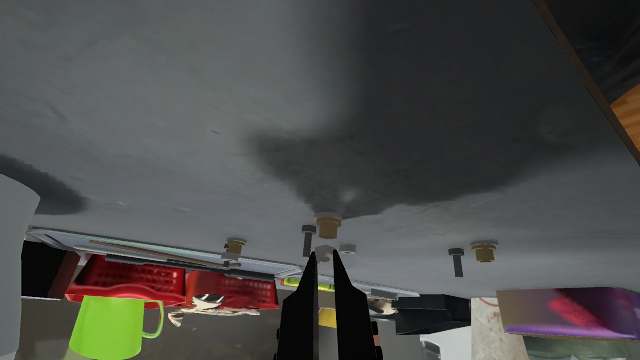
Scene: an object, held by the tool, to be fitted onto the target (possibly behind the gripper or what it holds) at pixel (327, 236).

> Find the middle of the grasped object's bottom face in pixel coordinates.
[324, 251]

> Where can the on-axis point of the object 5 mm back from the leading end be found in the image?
[324, 259]

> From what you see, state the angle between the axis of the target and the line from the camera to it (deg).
75.5

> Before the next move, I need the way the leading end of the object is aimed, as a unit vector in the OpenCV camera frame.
[-0.03, -0.69, 0.72]

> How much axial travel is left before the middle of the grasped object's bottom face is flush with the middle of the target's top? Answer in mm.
7.2 mm

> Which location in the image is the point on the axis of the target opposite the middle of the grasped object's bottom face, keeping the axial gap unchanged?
[326, 250]

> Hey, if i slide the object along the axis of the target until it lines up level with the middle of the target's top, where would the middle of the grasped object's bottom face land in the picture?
[325, 238]

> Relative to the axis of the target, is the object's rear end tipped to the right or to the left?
right

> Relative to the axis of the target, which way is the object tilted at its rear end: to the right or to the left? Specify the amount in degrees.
5.6 degrees right

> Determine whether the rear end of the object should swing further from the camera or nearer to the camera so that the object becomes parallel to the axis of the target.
further

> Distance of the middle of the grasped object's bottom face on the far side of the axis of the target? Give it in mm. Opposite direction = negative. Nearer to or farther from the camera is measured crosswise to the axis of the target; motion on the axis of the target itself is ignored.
+2.7

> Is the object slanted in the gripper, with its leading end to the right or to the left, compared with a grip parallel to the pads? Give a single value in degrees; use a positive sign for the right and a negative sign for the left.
+0.2
